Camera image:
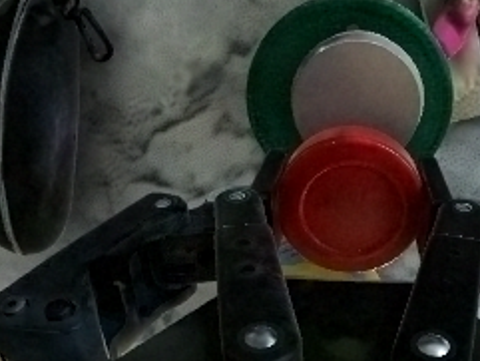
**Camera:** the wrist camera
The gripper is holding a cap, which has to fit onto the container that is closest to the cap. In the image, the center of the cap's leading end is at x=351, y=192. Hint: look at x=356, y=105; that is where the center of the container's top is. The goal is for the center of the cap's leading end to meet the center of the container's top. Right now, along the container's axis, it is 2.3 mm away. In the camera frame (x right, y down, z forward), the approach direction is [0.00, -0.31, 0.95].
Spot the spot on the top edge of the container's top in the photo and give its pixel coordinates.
x=356, y=40
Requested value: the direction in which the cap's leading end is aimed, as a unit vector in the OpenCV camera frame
[0.00, -0.39, 0.92]
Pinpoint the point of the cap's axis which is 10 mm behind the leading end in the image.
x=350, y=205
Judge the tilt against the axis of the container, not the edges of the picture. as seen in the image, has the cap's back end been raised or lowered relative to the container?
it's been lowered.
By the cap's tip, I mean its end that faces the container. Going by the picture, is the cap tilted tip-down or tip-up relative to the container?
tip-up
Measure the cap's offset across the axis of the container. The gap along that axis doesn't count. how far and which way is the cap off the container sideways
1.8 mm left
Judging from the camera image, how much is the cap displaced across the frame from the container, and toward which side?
1.8 mm toward the left
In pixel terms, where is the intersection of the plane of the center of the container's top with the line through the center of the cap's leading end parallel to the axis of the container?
x=351, y=190
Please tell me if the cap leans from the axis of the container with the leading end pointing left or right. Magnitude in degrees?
0°
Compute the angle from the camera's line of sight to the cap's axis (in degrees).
23
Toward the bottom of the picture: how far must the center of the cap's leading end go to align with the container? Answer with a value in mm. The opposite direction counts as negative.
-27.0
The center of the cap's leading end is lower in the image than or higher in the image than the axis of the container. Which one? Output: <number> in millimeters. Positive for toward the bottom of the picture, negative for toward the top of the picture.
27.0
